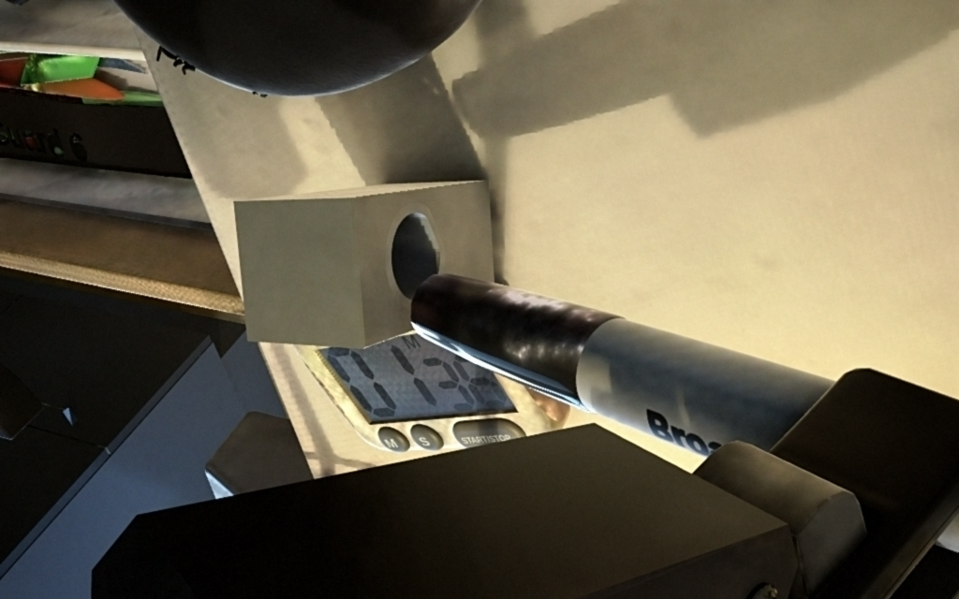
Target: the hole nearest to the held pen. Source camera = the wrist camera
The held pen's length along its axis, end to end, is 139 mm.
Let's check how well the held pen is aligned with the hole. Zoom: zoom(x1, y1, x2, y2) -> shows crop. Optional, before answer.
zoom(340, 70, 790, 520)
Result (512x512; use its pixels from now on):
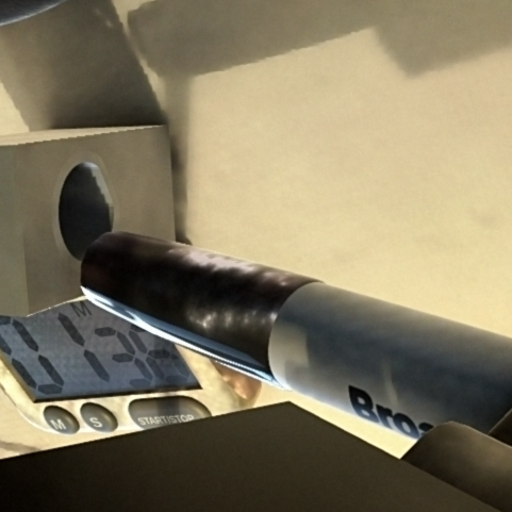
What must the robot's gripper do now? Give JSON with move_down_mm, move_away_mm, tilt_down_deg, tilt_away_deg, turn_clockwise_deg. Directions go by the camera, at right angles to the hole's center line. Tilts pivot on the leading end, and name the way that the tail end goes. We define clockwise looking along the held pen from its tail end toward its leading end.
{"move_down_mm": -11.2, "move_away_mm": 2.1, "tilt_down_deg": -10, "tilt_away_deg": 18, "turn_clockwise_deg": 0}
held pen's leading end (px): [108, 268]
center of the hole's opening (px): [87, 212]
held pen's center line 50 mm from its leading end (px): [297, 333]
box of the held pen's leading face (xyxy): [77, 229, 138, 306]
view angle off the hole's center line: 56°
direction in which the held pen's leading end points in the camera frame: [-0.66, -0.21, 0.73]
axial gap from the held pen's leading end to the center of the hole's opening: 6.8 mm
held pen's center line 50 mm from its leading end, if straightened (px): [349, 277]
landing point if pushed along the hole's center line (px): [80, 267]
